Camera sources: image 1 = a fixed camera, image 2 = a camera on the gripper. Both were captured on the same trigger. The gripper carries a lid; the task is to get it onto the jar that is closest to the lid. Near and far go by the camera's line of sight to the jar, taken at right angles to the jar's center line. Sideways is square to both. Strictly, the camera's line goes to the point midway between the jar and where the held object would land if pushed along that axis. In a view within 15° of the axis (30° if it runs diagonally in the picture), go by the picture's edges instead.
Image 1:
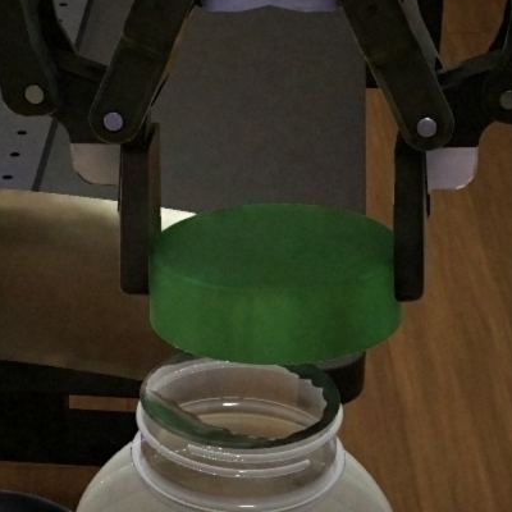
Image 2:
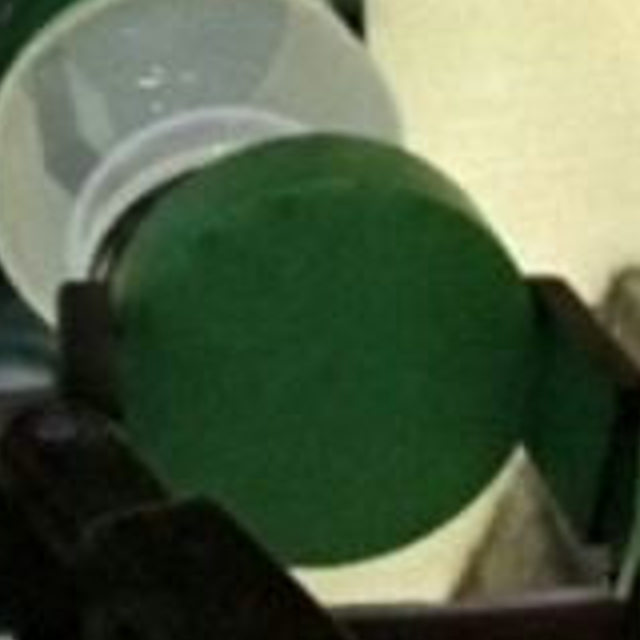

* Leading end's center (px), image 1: [275, 315]
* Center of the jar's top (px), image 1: [239, 392]
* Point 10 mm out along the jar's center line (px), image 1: [240, 357]
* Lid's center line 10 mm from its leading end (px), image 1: [275, 276]
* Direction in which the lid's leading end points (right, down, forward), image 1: [0.04, 0.94, 0.34]
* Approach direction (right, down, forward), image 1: [0.00, 0.89, 0.45]
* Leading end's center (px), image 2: [310, 331]
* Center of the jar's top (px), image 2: [234, 300]
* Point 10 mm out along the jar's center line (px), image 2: [245, 335]
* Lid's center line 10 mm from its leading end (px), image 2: [322, 365]
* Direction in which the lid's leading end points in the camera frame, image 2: [0.00, -0.42, 0.91]
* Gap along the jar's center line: 18.8 mm
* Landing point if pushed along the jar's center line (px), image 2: [284, 266]
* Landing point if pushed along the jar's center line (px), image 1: [273, 382]
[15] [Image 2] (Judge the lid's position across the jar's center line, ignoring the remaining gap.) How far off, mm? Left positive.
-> -9.3 mm
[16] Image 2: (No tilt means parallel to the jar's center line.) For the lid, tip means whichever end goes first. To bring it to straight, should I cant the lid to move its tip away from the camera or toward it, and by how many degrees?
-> Tip toward the camera, 7.1°
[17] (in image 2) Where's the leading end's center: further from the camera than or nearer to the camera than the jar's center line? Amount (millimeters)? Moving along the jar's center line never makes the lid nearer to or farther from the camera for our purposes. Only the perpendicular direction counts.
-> 3.0 mm nearer
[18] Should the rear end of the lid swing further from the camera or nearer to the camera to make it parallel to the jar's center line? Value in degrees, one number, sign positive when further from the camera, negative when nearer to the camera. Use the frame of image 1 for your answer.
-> -6.5
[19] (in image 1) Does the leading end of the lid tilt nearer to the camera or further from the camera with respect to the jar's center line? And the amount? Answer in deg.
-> 6.5° nearer
